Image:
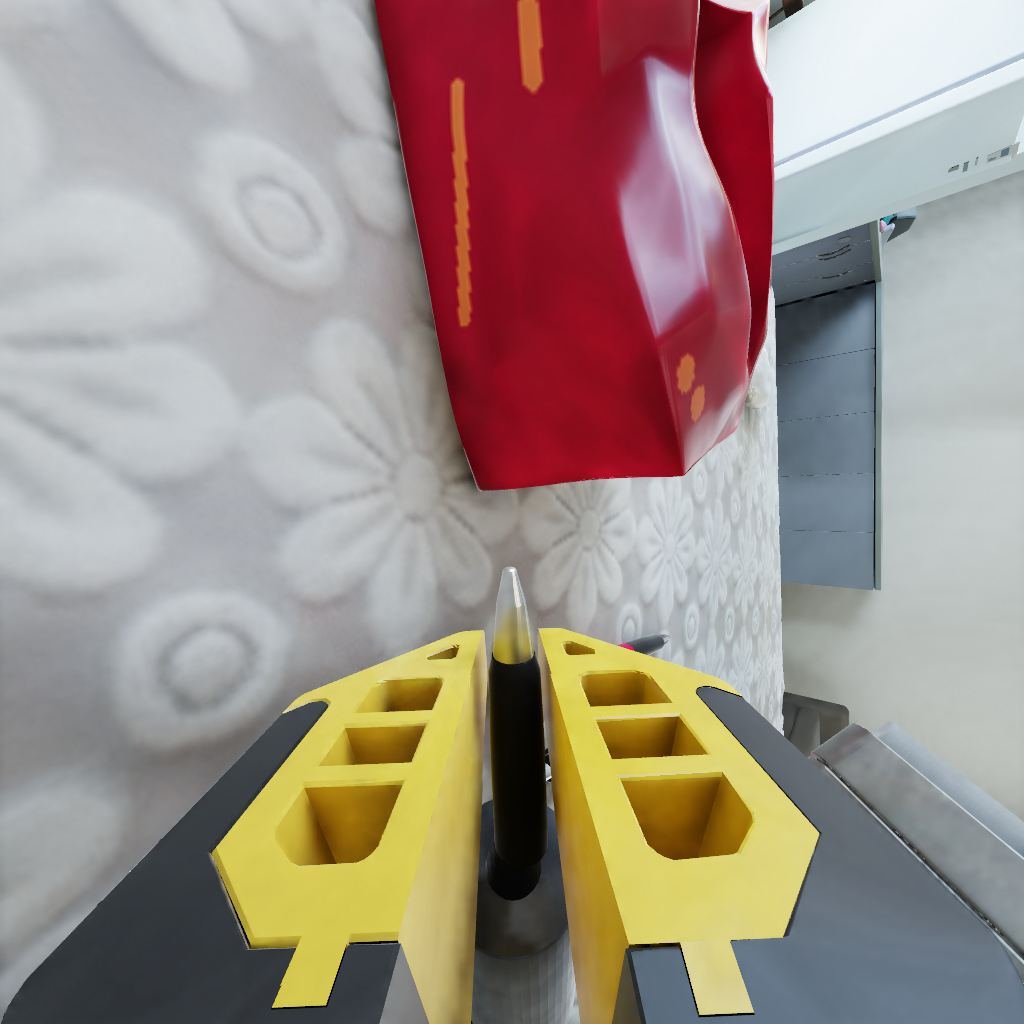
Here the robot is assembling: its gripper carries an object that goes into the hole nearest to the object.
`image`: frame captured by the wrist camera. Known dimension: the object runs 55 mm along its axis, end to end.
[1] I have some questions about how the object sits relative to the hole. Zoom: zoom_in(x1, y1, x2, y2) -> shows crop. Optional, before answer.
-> zoom_in(370, 630, 700, 960)
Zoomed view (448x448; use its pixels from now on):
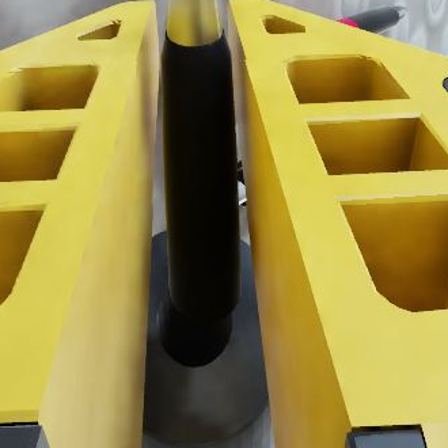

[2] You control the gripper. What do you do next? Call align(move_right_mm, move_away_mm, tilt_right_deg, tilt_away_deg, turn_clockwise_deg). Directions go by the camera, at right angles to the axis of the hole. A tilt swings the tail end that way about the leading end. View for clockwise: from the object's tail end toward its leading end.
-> align(-1.9, 0.3, -1, -16, 0)
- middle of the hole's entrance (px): [193, 319]
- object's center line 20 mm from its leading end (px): [199, 163]
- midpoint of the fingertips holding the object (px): [189, 25]
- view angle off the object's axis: 43 degrees
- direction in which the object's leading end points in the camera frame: [0.04, 0.98, 0.19]
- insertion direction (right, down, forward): [0.04, 0.89, 0.46]
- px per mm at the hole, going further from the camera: 7.7
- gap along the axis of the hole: 9.2 mm
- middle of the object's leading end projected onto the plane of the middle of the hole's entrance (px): [206, 320]
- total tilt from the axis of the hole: 16 degrees
